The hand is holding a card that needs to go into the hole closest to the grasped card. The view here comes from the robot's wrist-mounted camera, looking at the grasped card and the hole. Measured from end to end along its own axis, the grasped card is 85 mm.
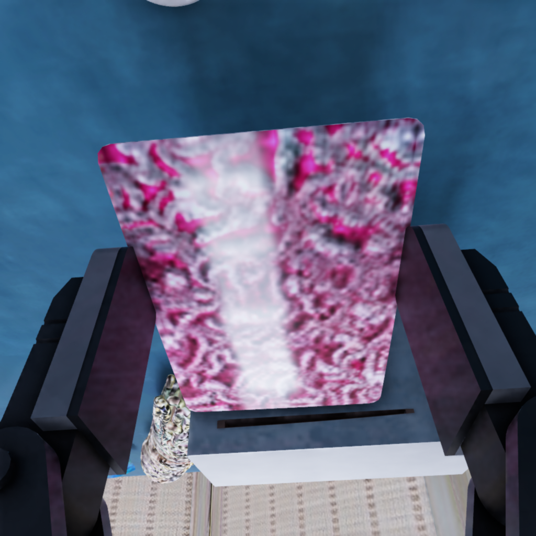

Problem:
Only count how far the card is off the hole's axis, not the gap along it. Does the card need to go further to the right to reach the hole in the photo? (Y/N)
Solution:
Y
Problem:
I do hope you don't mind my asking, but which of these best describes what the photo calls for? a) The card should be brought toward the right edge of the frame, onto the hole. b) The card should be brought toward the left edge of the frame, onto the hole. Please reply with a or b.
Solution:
a
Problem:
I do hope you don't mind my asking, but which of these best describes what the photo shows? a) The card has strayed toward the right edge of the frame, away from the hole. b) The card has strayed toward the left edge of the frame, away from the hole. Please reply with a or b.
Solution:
b
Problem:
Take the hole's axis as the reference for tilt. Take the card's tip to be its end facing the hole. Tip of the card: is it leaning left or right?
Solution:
Left.
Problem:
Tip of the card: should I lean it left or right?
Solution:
Right.
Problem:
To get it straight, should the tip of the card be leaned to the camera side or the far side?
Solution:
Lean it 12° to the far side.
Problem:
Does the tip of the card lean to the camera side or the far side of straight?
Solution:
It leans to the camera side, by 12°.
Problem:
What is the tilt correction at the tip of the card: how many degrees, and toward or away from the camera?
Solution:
12° away from the camera
